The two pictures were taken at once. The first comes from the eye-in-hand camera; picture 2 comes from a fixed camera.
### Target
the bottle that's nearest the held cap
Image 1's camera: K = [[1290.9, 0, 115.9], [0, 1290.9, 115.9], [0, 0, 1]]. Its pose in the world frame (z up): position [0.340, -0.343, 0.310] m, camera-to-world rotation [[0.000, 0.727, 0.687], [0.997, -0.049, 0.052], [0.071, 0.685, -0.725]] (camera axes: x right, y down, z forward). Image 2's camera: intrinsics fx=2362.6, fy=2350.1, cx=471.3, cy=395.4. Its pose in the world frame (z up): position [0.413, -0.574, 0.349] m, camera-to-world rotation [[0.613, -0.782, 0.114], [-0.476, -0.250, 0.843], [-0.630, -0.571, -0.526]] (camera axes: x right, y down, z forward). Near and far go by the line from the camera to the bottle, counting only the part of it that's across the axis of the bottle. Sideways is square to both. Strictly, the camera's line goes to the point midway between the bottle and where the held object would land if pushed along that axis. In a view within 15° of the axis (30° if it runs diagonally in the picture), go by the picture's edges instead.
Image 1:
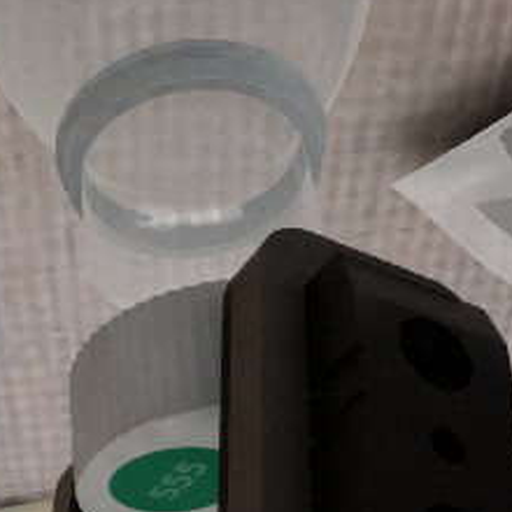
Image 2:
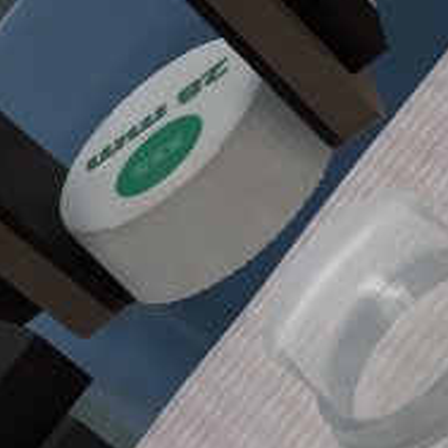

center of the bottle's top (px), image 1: [204, 250]
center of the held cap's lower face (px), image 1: [227, 367]
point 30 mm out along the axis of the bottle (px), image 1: [244, 500]
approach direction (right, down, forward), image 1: [-0.07, -0.68, 0.73]
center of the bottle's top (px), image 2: [343, 276]
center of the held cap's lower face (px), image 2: [231, 203]
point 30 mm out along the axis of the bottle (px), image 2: [166, 116]
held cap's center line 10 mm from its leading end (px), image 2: [174, 144]
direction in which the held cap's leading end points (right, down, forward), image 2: [0.59, 0.63, 0.51]
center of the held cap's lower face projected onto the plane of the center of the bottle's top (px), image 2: [330, 292]
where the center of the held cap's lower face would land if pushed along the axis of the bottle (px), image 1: [206, 235]
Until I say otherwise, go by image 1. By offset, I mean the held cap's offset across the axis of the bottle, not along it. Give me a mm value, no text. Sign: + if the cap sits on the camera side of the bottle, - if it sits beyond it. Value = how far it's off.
2.4
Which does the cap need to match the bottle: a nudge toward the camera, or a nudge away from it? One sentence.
It needs a nudge away from the camera.
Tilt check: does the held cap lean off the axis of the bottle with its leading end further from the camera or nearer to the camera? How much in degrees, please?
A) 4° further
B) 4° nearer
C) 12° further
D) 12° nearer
B
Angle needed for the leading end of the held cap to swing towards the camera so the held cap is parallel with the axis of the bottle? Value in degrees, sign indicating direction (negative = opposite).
-4
